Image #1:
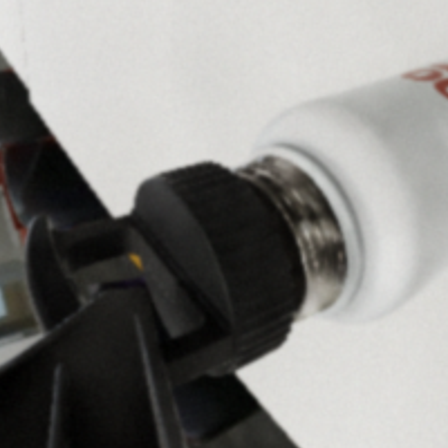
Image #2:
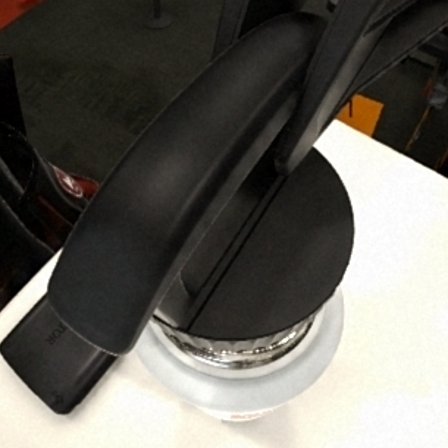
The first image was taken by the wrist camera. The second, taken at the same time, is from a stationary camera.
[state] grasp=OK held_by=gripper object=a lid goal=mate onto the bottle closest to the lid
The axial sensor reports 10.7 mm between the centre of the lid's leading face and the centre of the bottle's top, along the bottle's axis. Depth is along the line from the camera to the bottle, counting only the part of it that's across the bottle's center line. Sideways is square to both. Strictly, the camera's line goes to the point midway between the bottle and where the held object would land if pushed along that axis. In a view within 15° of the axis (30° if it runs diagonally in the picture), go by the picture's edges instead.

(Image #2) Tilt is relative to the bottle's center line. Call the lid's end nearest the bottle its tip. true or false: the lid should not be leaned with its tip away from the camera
true

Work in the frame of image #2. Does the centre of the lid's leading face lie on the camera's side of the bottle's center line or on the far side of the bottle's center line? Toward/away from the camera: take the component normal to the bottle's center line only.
Far side
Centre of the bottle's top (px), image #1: (252, 251)
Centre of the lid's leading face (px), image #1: (232, 258)
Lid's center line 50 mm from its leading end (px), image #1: (91, 309)
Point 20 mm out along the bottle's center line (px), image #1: (204, 271)
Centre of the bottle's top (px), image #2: (234, 269)
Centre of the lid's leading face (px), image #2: (229, 243)
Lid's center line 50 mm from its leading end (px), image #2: (227, 146)
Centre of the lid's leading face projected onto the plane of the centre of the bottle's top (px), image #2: (229, 257)
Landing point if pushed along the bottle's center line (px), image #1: (258, 247)
